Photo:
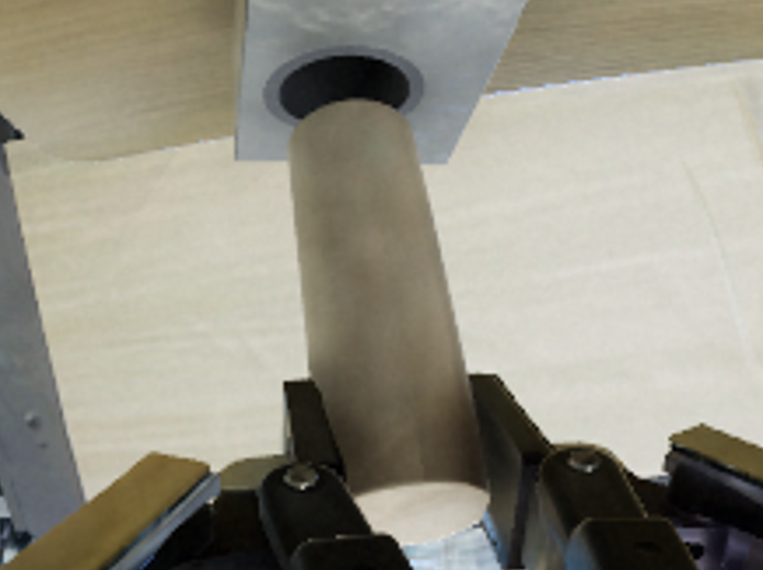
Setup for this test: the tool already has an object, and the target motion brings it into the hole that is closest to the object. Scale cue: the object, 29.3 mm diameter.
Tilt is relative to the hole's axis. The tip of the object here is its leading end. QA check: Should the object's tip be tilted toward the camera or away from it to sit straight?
The tip should be tilted 16° toward the camera.

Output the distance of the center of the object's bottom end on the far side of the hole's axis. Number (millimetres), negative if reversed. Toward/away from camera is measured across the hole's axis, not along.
2.5

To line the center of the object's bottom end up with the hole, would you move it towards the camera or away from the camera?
Towards

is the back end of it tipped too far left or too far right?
right

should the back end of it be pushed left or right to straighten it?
left
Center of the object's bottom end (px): [350, 145]
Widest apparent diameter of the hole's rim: 132 px
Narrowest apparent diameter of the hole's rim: 72 px
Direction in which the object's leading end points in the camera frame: [-0.05, -0.79, 0.61]

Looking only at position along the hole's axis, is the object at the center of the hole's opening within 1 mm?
No
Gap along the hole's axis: 12.7 mm
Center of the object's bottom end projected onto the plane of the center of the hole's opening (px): [346, 99]
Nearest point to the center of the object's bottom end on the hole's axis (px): [347, 140]
